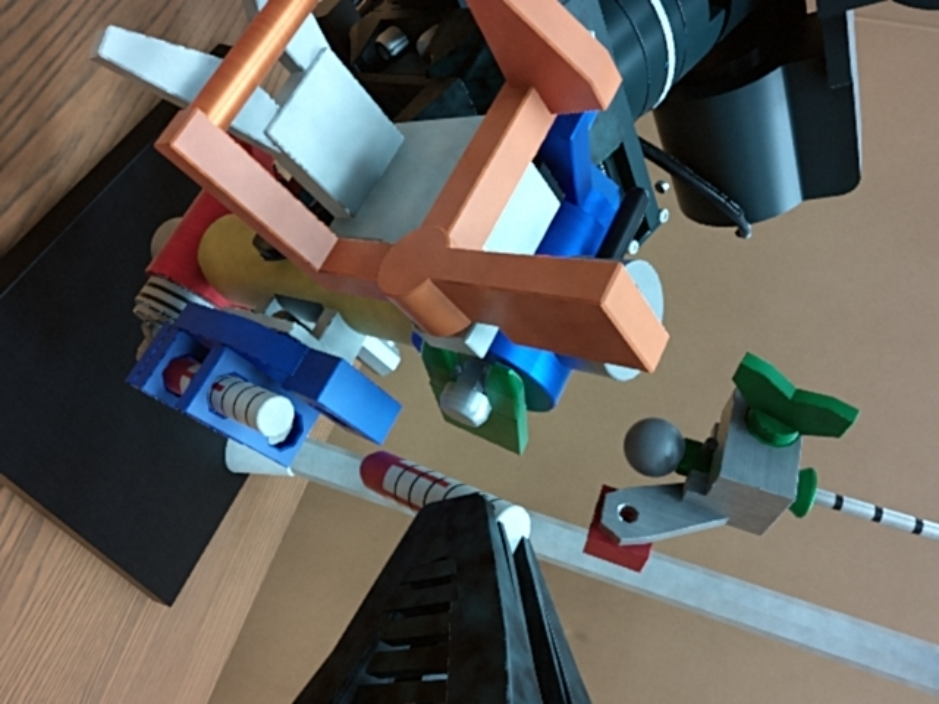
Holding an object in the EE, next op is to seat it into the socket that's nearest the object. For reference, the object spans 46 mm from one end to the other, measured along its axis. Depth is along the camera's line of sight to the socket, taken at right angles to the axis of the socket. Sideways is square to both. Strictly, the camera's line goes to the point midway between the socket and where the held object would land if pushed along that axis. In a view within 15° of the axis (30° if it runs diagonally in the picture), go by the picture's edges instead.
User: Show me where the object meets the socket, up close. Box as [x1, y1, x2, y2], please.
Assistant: [190, 330, 540, 680]
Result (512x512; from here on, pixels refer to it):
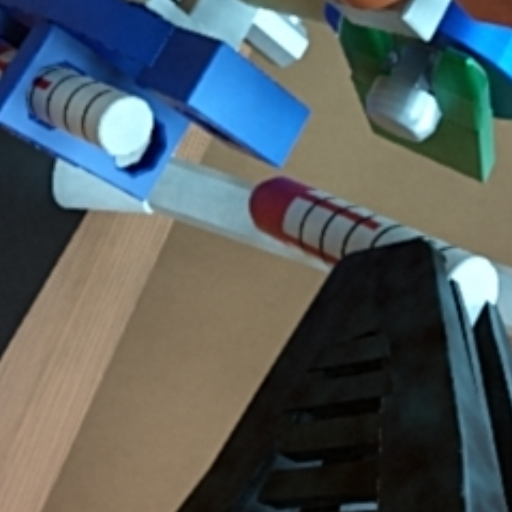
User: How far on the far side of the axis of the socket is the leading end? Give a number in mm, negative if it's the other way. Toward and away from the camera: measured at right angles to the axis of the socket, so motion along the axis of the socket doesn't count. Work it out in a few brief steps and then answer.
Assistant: Leading end at (266,201), socket at (140,146)
Gap along the axis ≈ 34.7 mm
Pushed straight in, it lands at (133,141)
Its miss has a component of 8.2 px toward the camera
Scale that way ≈ 4.56 px/mm
Offset = 8.2 / 4.56 = 1.8 mm
Answer: -1.8
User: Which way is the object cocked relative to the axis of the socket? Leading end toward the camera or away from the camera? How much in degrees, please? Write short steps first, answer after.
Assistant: Leading end at (266,201)
30 mm back along its center line: (387,257)
If it were straight, that would be at (416,267)
The difference has a component of 26.9 px toward the camera
At about 4.41 px/mm, that's 26.9 / 4.41 = 6.1 mm
Its back end leans asin(6.1 / 30) = 12° that way, so its leading end points away from the camera
Answer: Away, 12°
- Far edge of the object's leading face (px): (285,209)
